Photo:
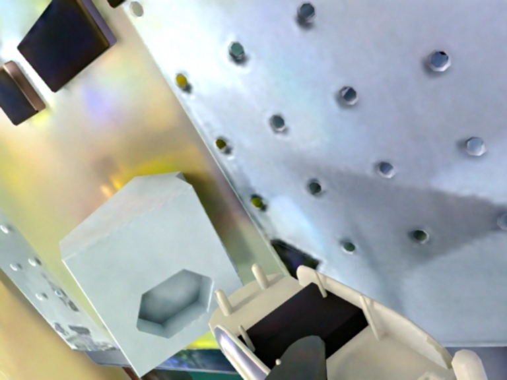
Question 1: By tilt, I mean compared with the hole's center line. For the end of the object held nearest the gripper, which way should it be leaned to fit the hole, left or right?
left
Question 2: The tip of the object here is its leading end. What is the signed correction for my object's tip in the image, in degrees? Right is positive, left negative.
3°
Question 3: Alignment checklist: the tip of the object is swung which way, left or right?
left
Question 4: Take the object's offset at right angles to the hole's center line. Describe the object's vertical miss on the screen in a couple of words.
Too far up
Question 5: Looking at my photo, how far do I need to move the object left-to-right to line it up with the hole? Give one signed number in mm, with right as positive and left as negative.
-15 mm
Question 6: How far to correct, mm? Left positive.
15 mm
